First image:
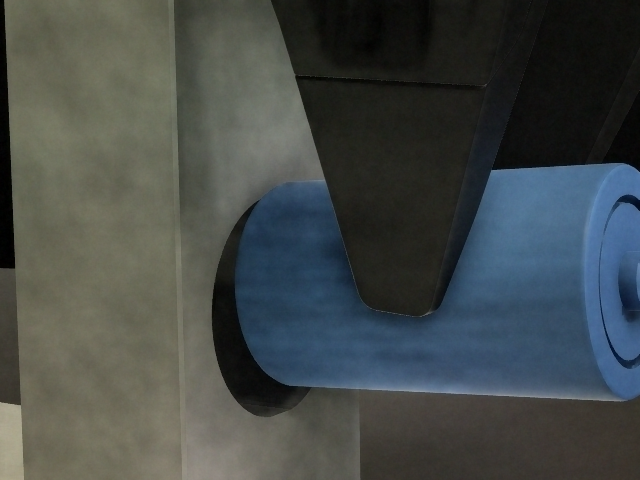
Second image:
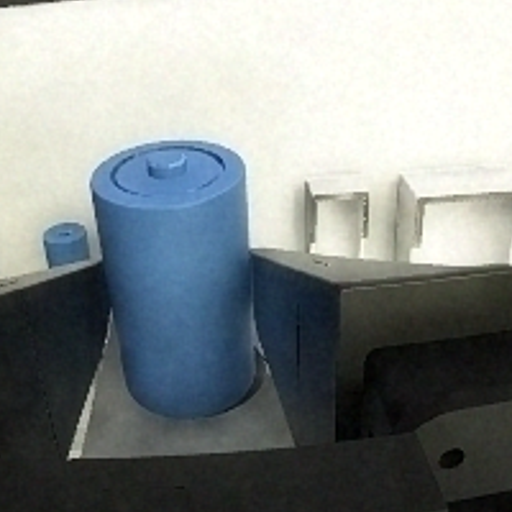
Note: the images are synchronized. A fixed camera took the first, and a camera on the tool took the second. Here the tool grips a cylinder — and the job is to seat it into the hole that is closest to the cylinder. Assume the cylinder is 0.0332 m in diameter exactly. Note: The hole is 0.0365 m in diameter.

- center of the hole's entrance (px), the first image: (278, 305)
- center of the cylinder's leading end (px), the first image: (291, 283)
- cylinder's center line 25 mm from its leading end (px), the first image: (424, 282)
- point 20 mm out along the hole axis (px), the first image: (384, 313)
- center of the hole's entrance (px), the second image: (196, 371)
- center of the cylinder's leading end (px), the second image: (190, 374)
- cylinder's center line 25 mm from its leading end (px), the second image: (181, 296)
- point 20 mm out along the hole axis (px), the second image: (188, 308)
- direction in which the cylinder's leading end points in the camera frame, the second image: [0.07, 0.90, 0.44]
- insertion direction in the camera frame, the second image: [0.09, 0.92, 0.38]
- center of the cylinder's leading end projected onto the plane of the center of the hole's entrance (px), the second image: (190, 380)
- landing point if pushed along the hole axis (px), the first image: (282, 282)
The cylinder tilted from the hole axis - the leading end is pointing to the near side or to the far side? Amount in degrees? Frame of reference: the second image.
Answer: far side, 4°
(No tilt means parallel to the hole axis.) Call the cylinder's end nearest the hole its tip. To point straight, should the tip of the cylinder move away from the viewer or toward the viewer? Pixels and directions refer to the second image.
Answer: toward
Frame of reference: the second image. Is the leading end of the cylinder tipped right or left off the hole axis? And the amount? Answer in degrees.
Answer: left, 1°
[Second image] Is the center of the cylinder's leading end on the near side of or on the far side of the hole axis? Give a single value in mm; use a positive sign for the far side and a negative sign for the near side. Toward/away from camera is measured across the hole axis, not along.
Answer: -3.4
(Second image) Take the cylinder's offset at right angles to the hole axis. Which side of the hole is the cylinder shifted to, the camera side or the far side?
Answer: The camera side, 3.4 mm.
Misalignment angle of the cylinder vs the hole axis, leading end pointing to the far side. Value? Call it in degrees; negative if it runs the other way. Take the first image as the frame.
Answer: +2
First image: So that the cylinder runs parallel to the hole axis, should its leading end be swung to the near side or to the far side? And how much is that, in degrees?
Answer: near side, 2°
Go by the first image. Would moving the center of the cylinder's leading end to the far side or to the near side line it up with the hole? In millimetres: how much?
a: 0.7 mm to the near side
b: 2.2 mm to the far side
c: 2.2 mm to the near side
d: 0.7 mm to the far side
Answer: a
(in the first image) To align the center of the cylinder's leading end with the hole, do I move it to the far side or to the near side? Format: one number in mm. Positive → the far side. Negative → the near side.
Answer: -0.7
